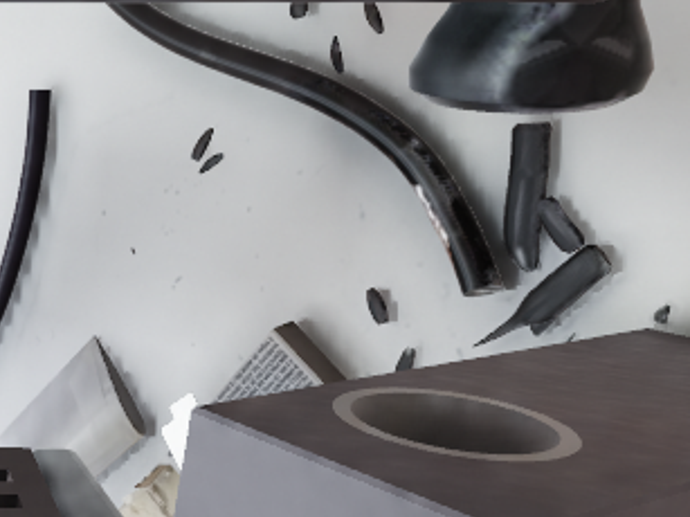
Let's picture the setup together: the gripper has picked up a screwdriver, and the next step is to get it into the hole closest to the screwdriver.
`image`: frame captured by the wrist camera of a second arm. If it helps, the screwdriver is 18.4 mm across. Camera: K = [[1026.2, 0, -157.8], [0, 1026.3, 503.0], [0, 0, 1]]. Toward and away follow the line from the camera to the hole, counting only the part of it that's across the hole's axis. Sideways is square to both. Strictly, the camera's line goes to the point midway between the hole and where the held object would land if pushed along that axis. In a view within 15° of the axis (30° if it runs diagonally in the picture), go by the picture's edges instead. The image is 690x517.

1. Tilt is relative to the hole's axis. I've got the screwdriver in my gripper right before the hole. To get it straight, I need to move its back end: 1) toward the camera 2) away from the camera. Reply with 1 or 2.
2
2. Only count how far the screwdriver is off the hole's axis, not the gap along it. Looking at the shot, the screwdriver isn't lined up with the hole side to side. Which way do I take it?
Right
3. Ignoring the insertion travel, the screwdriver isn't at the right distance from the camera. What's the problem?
It's too close to the camera.
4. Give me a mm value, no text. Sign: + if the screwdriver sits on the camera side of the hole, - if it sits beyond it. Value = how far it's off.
4
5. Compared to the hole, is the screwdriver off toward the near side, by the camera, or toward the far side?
Toward the near side, 4 mm.
